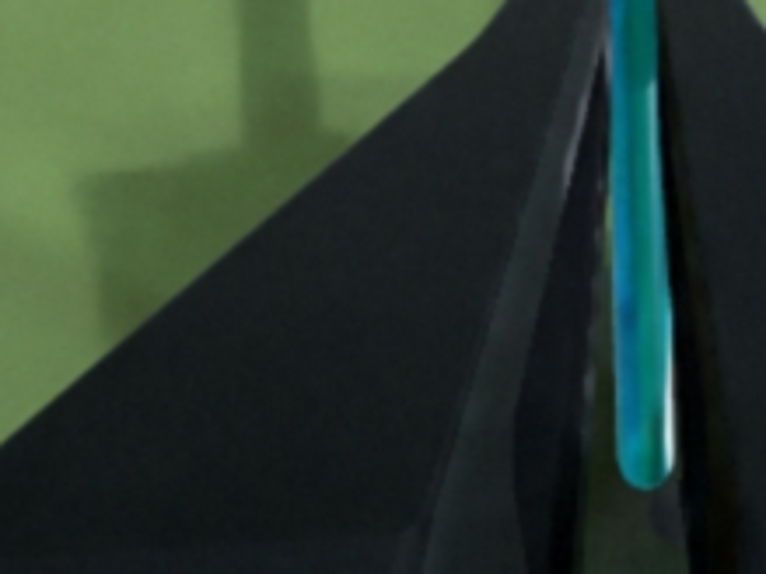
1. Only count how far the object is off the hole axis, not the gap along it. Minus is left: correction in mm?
3 mm
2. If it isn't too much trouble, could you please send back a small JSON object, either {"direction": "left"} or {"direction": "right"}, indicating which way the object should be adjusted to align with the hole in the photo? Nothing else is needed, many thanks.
{"direction": "right"}
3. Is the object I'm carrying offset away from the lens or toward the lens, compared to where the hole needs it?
It's offset away from the lens.
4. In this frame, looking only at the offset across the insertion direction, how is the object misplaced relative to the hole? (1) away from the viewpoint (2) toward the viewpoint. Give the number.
1
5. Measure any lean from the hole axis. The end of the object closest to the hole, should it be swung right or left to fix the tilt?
It should be swung right.
